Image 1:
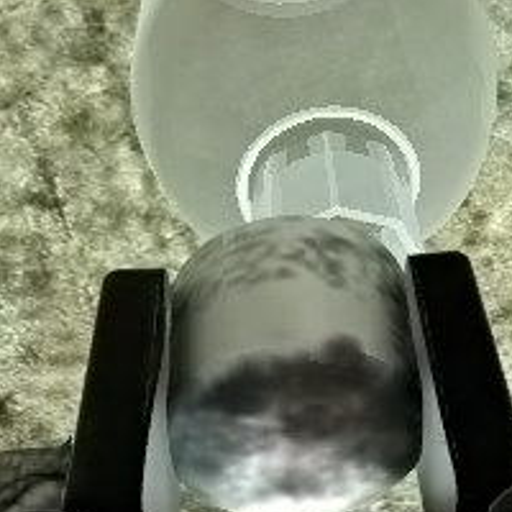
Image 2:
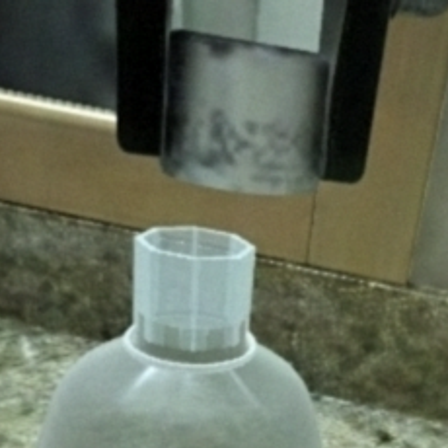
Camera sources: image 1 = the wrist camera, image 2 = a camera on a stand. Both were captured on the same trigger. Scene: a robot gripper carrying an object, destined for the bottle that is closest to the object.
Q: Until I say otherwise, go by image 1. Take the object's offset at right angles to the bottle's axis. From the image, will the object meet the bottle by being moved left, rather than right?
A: No

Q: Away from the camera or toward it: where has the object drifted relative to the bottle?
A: Toward it

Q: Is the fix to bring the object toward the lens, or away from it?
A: Away from the lens, 7.7 mm.
